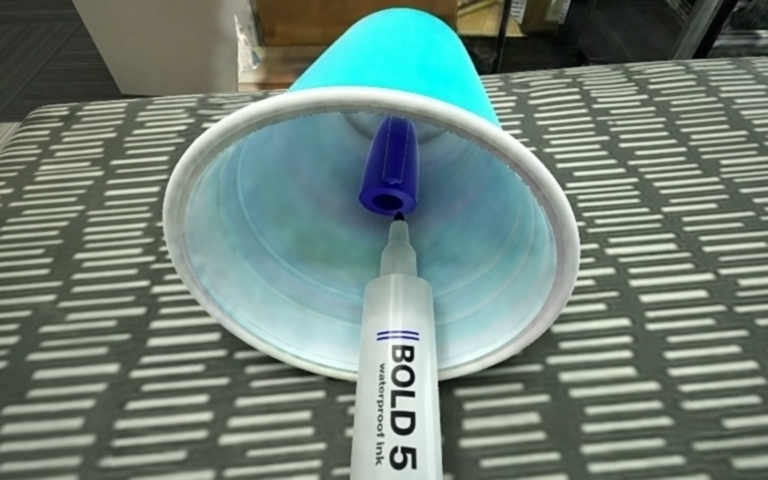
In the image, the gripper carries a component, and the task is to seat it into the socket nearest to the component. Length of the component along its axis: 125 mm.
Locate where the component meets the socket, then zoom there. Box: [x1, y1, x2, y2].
[330, 150, 470, 290]
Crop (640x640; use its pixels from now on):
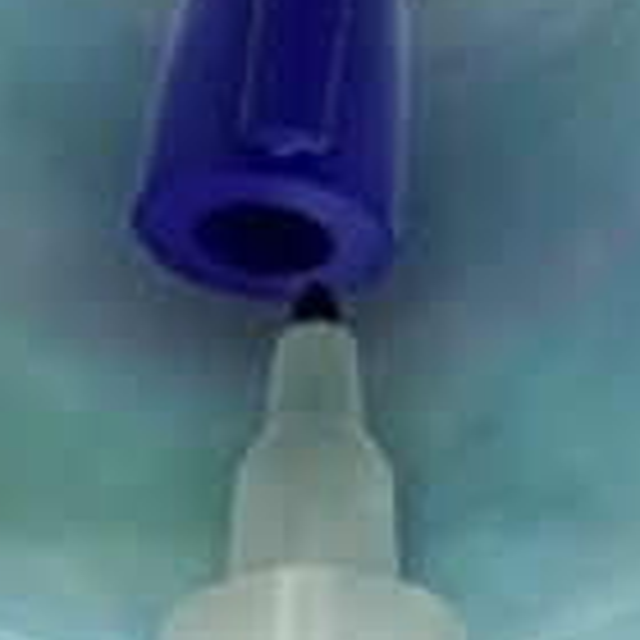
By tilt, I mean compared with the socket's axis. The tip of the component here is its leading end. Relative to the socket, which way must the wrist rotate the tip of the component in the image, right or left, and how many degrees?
Right, 3 degrees
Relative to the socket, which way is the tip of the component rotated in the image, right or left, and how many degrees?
Left, 3 degrees
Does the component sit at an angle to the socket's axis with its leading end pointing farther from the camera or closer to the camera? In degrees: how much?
Farther, 10°
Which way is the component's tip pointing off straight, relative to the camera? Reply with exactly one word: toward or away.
away
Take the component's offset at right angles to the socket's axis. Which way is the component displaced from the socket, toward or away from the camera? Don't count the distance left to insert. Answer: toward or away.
toward
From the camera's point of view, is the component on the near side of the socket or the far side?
The near side.
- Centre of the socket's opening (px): (263, 238)
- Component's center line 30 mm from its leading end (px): (314, 549)
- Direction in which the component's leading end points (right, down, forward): [0.03, -0.67, 0.74]
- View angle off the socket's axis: 48°
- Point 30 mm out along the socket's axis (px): (226, 529)
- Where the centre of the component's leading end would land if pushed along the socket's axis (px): (323, 215)
